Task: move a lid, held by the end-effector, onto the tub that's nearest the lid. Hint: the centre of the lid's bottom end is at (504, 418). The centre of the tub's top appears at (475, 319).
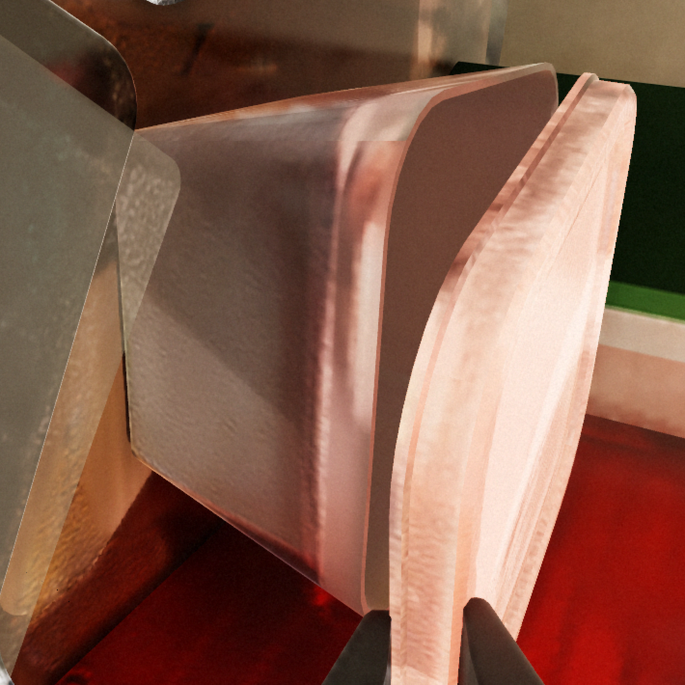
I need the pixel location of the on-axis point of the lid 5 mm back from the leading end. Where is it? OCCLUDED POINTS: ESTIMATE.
(531, 425)
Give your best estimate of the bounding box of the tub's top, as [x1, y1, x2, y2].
[353, 55, 567, 669]
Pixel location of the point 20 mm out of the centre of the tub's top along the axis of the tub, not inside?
(571, 341)
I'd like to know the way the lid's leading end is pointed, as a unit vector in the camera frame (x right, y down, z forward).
[-0.94, -0.22, 0.27]
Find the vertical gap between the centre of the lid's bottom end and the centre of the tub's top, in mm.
14.0 mm
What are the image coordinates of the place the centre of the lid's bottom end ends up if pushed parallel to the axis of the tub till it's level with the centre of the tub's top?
(433, 399)
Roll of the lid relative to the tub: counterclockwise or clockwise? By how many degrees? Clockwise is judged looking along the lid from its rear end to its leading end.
Counterclockwise, 12.5°
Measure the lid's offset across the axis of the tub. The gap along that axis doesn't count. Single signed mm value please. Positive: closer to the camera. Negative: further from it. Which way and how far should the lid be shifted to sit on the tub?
-16.1
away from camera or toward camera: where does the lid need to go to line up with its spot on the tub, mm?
away from camera, 16.1 mm
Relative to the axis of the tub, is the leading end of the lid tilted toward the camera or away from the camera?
Toward
